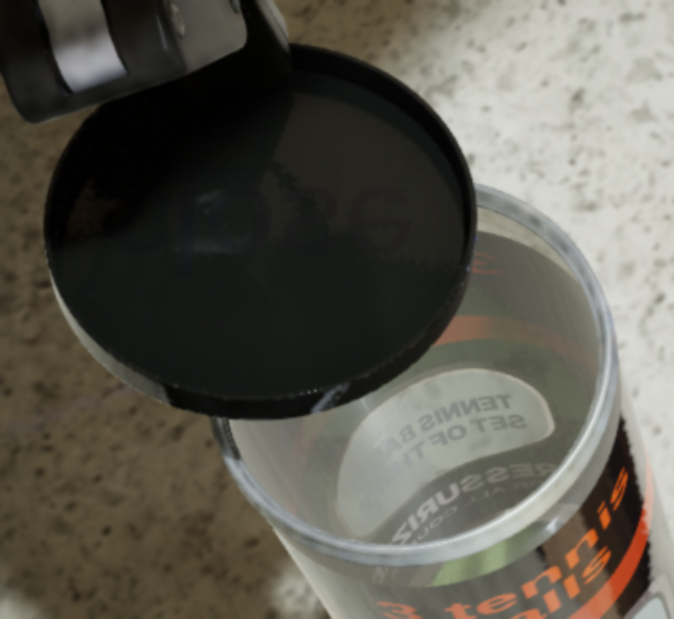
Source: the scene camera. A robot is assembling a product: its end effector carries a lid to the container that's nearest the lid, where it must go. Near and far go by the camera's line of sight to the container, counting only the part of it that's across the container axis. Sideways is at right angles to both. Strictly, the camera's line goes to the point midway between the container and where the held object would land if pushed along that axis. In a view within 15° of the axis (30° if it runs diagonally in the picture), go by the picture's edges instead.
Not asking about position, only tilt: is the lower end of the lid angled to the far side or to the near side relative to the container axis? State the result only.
near side
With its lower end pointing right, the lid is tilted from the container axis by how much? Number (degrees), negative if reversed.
-13
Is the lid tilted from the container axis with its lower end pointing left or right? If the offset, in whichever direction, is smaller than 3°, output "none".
left
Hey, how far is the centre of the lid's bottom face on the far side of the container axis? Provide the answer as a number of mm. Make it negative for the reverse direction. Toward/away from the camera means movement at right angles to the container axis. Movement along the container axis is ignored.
24.0
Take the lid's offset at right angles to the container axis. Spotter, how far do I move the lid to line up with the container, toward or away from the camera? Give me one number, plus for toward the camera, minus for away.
+24.0 mm
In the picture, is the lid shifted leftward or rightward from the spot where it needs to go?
It's shifted leftward.
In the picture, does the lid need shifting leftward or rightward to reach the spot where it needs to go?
It needs shifting rightward.
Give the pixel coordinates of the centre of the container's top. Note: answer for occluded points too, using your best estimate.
(405, 357)
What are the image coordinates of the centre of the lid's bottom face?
(262, 238)
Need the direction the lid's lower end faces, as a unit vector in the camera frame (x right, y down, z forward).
[-0.02, 0.53, 0.85]
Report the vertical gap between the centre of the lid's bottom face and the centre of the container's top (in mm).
20.9 mm
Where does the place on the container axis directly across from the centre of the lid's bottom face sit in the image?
(383, 310)
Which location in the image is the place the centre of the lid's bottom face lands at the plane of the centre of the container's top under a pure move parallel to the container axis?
(289, 287)
